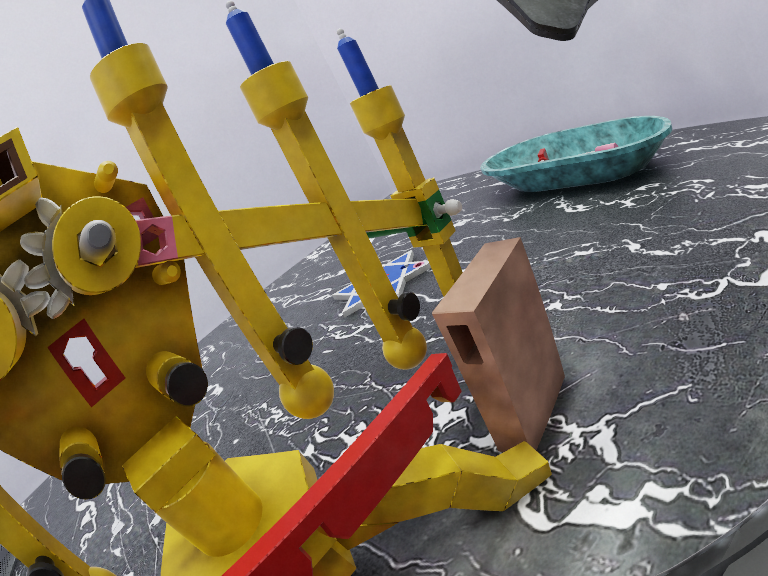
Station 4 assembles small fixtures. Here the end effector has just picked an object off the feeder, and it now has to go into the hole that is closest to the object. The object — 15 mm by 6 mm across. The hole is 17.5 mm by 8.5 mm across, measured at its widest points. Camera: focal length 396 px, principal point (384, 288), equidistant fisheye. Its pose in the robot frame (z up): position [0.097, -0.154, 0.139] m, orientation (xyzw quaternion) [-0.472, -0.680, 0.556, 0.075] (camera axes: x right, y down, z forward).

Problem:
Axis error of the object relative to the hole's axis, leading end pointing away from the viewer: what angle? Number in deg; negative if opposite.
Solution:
7
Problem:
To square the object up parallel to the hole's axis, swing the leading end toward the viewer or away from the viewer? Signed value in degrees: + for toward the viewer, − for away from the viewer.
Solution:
7
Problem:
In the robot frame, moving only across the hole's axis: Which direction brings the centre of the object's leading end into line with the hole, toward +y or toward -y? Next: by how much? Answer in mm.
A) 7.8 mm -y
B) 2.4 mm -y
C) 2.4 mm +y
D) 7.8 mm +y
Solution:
B
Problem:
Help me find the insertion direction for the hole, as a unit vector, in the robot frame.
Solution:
[-1.00, 0.00, 0.00]
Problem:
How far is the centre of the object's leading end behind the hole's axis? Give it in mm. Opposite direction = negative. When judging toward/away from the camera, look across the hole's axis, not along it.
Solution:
-3.6
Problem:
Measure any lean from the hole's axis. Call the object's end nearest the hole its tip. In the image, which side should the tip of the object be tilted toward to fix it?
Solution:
Left
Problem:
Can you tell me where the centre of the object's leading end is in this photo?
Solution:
(447, 373)
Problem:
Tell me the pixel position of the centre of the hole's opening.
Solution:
(465, 345)
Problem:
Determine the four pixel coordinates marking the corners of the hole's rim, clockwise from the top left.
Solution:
(445, 325), (467, 324), (484, 364), (464, 364)
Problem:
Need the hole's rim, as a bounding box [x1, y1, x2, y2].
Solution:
[445, 324, 484, 364]
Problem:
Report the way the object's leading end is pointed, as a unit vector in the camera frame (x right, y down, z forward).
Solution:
[0.56, -0.45, 0.69]
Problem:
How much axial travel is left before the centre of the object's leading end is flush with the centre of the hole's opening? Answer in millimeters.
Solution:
16.0 mm
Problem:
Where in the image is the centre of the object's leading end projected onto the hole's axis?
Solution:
(444, 378)
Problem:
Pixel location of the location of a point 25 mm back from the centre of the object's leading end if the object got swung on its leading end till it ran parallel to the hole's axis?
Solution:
(405, 434)
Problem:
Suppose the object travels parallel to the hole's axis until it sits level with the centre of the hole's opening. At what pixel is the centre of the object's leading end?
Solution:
(469, 339)
